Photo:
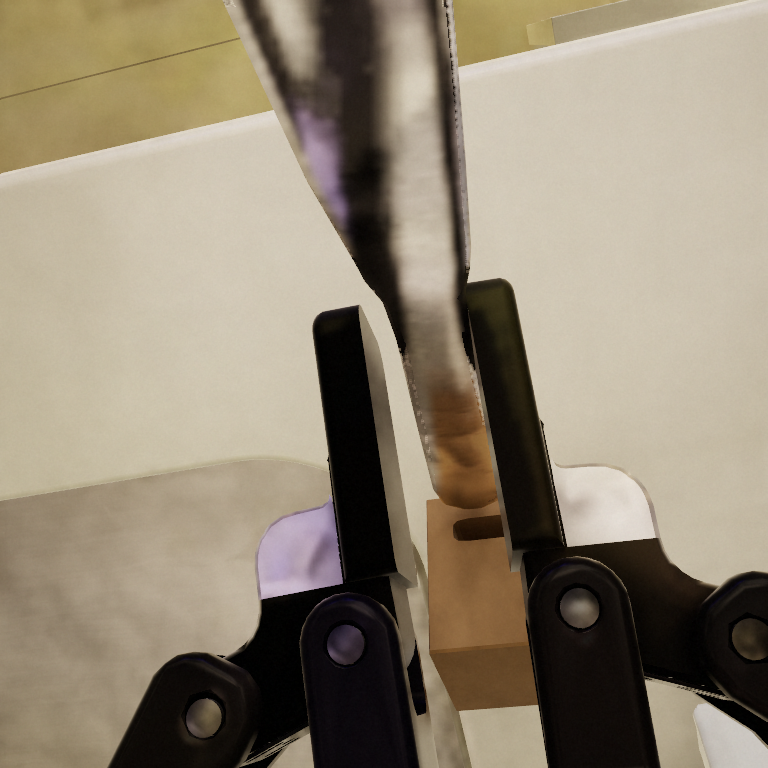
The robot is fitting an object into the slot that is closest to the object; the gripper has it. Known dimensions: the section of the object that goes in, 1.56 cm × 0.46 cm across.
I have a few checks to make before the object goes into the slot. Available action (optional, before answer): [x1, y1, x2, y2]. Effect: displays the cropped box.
[290, 290, 620, 620]
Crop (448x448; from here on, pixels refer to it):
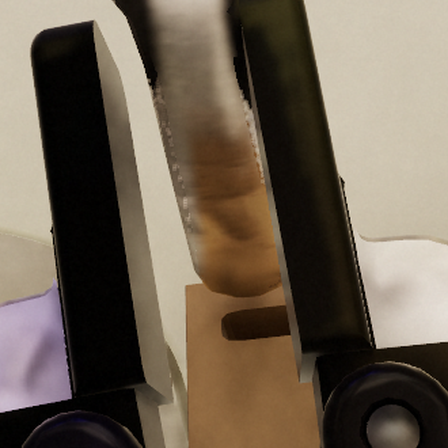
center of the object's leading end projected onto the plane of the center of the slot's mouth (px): (251, 300)
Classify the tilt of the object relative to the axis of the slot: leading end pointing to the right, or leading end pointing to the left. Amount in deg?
1° left
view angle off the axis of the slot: 32°
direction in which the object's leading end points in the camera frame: [0.15, 0.37, 0.92]
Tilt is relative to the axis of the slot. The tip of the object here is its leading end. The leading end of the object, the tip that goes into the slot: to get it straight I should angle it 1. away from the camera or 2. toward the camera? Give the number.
2
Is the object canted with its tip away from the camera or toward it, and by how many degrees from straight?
Tip away from the camera, 19°
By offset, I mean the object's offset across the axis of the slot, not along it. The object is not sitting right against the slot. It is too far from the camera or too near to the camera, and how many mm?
Too far from the camera, by 5.4 mm.
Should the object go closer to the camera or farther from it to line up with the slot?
Closer
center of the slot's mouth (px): (269, 322)
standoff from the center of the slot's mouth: 3.9 mm
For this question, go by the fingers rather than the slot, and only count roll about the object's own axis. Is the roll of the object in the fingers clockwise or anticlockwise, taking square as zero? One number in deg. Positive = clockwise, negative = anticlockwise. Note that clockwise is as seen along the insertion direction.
3
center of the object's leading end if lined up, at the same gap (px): (265, 310)
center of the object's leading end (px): (248, 288)
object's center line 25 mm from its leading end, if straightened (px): (223, 207)
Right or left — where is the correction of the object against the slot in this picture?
Right
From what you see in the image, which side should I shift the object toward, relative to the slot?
The right
